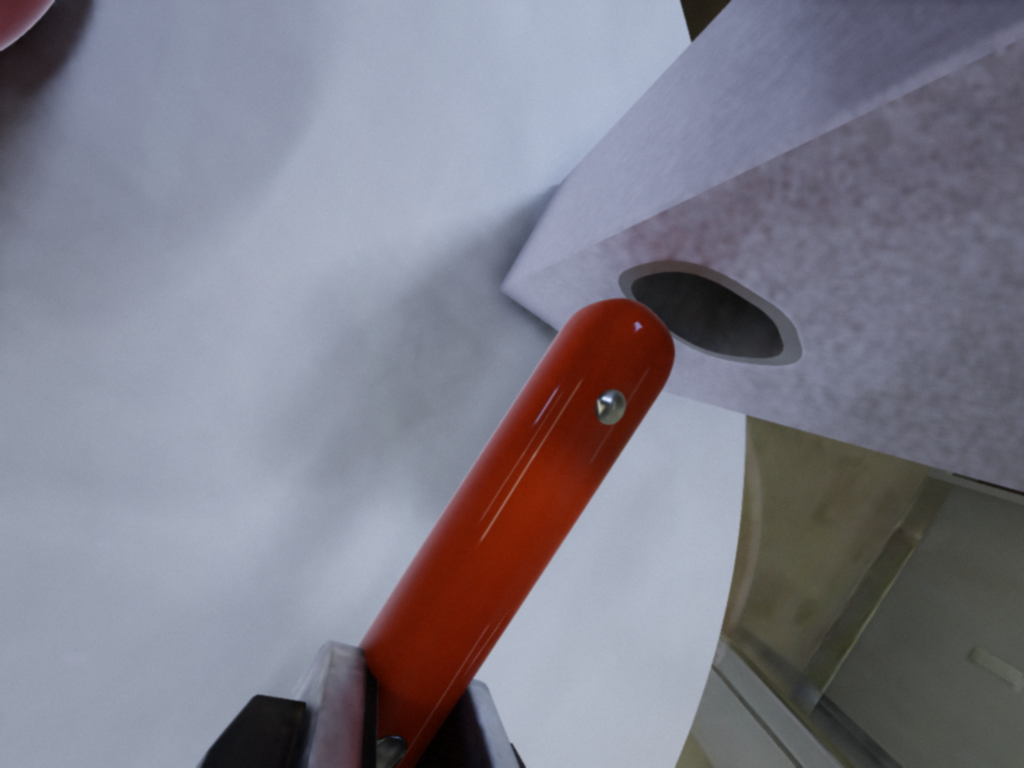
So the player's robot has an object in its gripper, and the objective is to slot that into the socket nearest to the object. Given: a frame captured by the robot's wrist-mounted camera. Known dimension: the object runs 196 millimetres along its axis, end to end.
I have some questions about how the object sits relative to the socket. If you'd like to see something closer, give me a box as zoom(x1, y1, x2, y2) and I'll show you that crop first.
zoom(330, 80, 900, 650)
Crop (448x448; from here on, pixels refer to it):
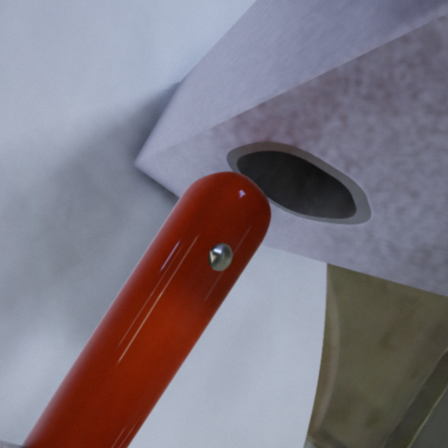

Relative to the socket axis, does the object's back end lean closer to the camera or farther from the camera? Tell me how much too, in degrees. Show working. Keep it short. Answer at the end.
If it were straight, the object would be seen about 69° from end-on
It's seen about 62° from end-on
Its back end leans 69 - 62 = 7° closer to the camera, so its leading end points farther from the camera
Answer: 7 deg closer

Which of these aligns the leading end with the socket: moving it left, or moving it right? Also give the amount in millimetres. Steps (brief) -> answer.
Leading end at (244,182), socket at (291,188)
Gap along the axis ≈ 3.3 mm
Pushed straight in, it lands at (253,168)
Its miss has a component of 43.3 px left
Scale that way ≈ 5.36 px/mm
Offset = 43.3 / 5.36 = 8.1 mm
Answer: 8.1 mm right

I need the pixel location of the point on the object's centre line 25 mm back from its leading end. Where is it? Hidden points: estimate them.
(176,286)

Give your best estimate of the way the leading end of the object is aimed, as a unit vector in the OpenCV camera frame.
[0.57, -0.82, 0.08]

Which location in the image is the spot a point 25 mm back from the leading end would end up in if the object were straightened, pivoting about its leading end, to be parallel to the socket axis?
(181,288)
